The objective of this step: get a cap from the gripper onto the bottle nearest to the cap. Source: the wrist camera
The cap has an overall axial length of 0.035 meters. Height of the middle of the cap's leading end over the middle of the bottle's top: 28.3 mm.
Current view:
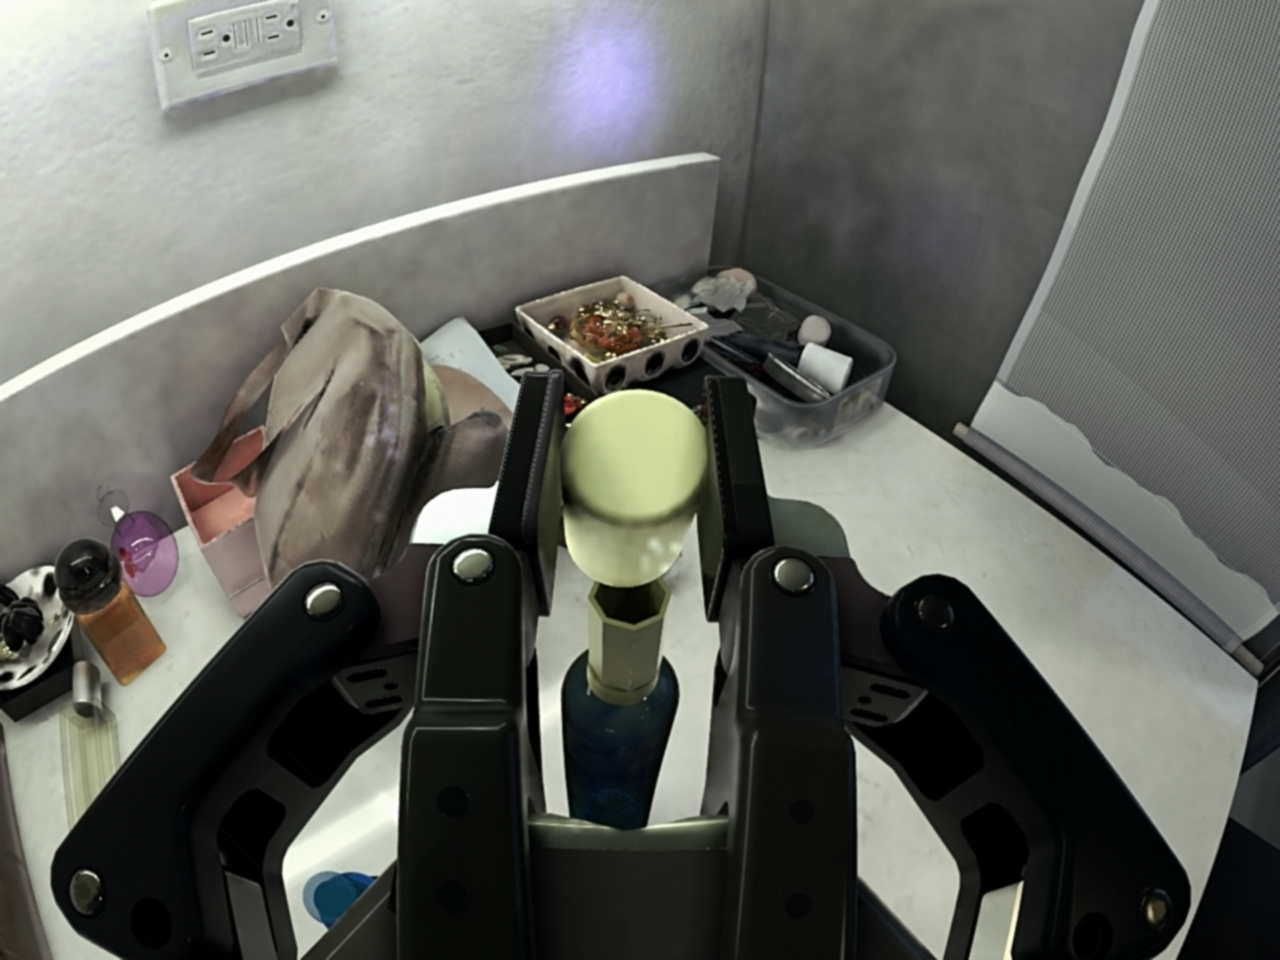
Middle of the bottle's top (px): (630, 595)
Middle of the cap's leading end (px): (625, 531)
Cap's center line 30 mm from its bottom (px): (630, 467)
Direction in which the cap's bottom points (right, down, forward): [-0.05, 0.42, 0.90]
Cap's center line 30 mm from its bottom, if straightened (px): (631, 416)
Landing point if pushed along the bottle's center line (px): (621, 609)
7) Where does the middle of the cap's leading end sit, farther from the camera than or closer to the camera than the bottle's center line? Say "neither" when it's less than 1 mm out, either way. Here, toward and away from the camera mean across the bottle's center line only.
Closer
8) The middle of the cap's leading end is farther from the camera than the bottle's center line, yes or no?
No
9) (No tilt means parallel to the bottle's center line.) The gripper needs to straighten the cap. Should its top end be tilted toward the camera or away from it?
away
